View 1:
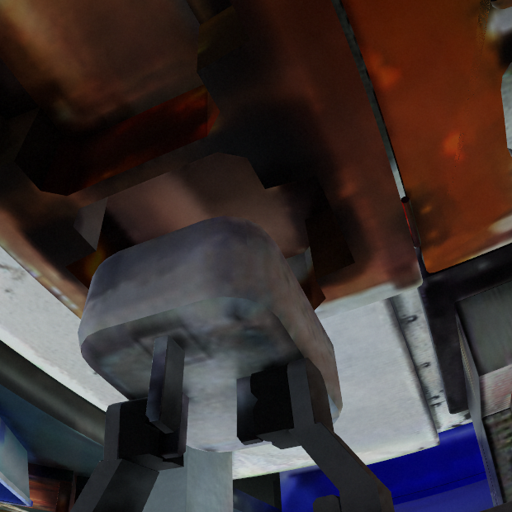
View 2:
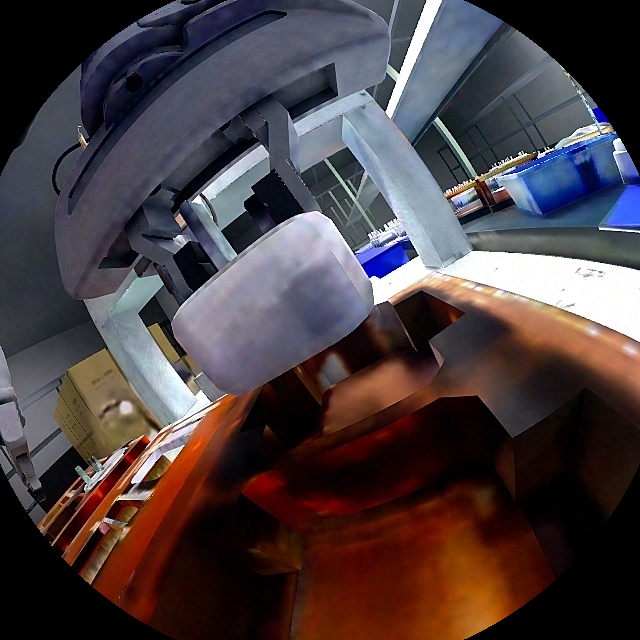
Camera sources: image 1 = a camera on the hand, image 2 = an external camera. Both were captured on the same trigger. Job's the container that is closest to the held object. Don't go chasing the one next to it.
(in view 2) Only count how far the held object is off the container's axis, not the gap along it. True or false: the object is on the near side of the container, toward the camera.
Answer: False
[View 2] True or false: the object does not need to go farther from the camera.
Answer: True
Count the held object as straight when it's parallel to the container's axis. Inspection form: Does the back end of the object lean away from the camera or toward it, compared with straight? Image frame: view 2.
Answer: The back end leans 4° toward the camera.
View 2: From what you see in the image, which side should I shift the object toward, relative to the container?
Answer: The right
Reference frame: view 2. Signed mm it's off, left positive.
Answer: 3.4 mm
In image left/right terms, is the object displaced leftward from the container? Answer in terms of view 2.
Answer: Yes
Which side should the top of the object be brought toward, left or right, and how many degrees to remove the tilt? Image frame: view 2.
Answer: Right, 2°
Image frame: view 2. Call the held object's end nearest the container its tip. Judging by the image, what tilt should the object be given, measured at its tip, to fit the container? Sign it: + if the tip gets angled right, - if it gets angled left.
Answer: -2°
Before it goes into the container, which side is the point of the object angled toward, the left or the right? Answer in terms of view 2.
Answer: It's angled toward the right.
